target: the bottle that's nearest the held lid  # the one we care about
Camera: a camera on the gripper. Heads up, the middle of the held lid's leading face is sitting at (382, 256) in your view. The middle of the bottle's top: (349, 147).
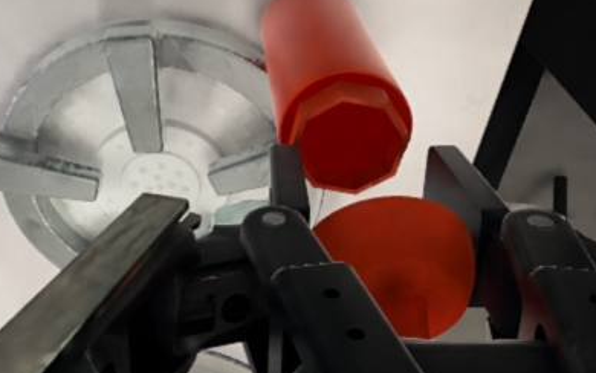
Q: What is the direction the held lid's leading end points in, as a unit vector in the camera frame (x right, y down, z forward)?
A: [0.01, -0.61, 0.79]
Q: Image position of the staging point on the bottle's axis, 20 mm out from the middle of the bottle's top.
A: (360, 196)
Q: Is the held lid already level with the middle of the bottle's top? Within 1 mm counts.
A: No
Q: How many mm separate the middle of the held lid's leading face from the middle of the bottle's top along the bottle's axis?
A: 34.6 mm
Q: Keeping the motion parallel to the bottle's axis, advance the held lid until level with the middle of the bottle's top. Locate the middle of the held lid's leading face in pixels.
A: (359, 162)
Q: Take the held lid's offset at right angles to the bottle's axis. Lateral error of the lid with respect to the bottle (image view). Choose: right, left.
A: Right
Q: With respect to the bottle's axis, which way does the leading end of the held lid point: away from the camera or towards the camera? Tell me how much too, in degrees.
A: 7.5 degrees towards
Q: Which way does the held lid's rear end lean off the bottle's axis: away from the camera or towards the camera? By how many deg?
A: 7.5 degrees away
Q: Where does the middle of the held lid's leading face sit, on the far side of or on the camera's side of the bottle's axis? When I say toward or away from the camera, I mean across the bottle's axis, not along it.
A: Far side
